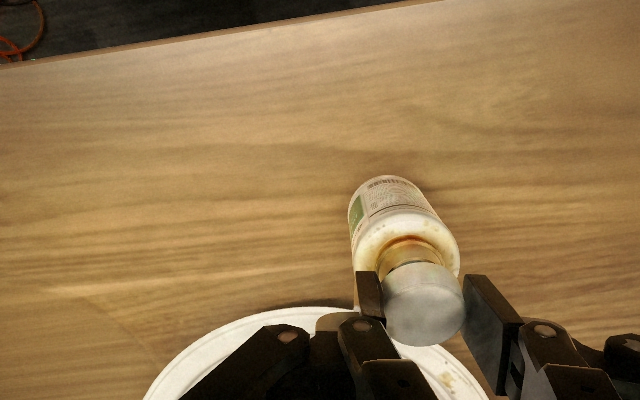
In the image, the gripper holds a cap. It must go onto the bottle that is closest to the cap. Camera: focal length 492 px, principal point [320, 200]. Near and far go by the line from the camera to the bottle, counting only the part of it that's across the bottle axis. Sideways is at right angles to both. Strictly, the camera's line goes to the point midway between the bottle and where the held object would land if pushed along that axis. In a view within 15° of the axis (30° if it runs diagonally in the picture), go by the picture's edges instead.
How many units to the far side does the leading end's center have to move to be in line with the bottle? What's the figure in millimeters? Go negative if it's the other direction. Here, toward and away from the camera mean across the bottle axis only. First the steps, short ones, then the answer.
Leading end at [417, 294], bottle at [415, 287]
Gap along the axis ≈ 9.2 mm
Pushed straight on, it lands at [413, 282]
Its miss has a component of 4.7 px to the near side
Scale that way ≈ 2.61 px/mm
Offset = 4.7 / 2.61 = 1.8 mm
Final answer: 1.8
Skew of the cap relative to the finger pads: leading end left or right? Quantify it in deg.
left, 1°
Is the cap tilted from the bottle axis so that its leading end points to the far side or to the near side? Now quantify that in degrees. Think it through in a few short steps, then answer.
If it were straight, the cap would be seen about 27° from end-on
It's seen about 42° from end-on
Its rear end leans 42 - 27 = 15° to the far side, so its leading end points to the near side
Final answer: near side, 15°
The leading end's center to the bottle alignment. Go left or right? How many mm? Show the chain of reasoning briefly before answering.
Leading end at [417, 294], bottle at [415, 287]
Gap along the axis ≈ 9.2 mm
Pushed straight on, it lands at [413, 282]
Its miss has a component of 0.1 px left
Scale that way ≈ 2.86 px/mm
Offset = 0.1 / 2.86 = 0.0 mm
Final answer: 0.0 mm
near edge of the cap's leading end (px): [405, 263]
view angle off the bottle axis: 26°
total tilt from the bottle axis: 15°
